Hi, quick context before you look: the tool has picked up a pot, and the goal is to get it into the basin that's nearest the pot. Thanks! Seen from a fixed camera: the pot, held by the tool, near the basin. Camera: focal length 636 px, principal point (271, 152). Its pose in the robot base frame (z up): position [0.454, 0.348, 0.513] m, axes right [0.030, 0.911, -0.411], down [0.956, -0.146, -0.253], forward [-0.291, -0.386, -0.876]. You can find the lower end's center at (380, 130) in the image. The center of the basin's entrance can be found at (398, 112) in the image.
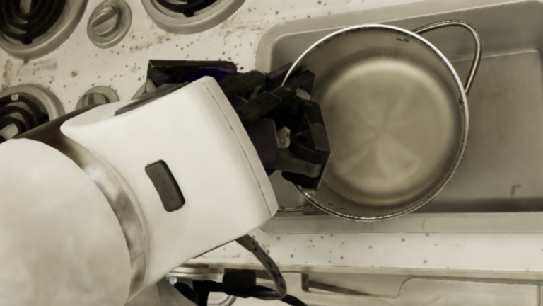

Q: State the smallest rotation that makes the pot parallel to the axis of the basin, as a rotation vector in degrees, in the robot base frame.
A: [5, -13, 0]

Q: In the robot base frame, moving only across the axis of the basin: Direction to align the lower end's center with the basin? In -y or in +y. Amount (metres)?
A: +y, 0.0102 m

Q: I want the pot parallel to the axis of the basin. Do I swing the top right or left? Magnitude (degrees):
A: Left, 5 degrees

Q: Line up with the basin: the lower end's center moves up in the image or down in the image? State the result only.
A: Up

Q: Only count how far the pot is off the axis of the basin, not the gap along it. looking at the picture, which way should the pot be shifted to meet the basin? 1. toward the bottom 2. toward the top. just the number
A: 2

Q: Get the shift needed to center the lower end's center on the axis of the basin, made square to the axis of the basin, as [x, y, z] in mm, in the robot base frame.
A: [-19.1, 10.2, 0.0]

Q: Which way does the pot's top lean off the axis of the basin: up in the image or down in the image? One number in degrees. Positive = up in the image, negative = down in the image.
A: -12
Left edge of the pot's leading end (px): (313, 138)
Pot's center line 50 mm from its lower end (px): (369, 124)
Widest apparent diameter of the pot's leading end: 141 px
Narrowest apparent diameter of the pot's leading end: 137 px
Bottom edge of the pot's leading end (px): (386, 200)
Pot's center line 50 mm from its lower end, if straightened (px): (361, 109)
